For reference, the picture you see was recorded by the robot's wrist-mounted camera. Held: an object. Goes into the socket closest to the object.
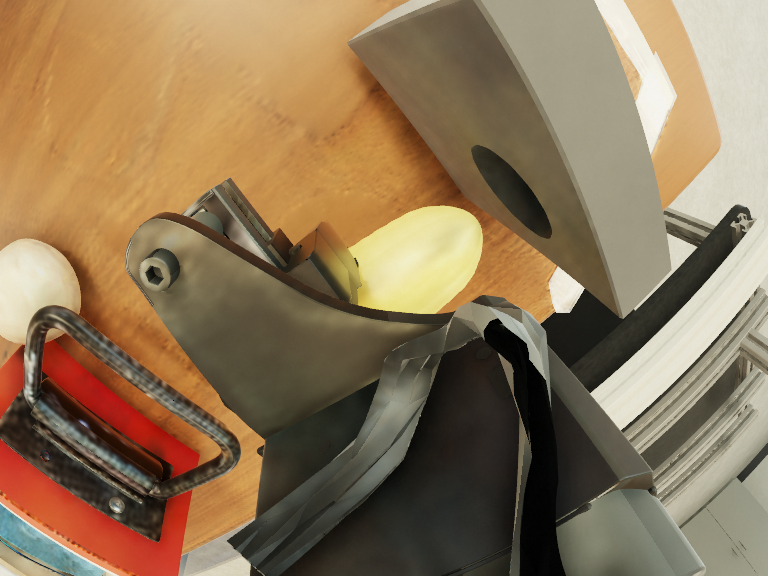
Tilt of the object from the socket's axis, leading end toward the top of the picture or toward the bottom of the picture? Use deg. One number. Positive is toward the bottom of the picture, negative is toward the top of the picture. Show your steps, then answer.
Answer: Leading end at [476, 220]
30 mm back along its center line: [392, 282]
If it were straight, that would be at [396, 287]
The difference has a component of 6.3 px toward the top of the picture
At about 3.5 px/mm, that's 6.3 / 3.5 = 1.8 mm
Its back end leans asin(1.8 / 30) = 3° that way, so its leading end points toward the bottom of the picture
=> 3
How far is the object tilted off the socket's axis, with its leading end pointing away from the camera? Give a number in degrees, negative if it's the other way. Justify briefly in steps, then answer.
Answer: If it were straight, the object would be seen about 81° from end-on
It's seen about 79° from end-on
Its back end leans 81 - 79 = 2° nearer to the camera, so its leading end points further from the camera
=> 2
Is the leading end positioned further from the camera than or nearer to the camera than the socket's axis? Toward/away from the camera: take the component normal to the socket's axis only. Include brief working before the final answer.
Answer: Leading end at [476, 220], socket at [510, 192]
Gap along the axis ≈ 9.1 mm
Pushed straight in, it lands at [500, 200]
Its miss has a component of 13.3 px further from the camera
Scale that way ≈ 0.89 px/mm
Offset = 13.3 / 0.89 = 14.9 mm
=> Further
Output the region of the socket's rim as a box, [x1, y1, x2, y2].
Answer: [471, 144, 552, 238]
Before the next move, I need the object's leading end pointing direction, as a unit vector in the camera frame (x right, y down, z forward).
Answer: [0.80, -0.59, -0.11]
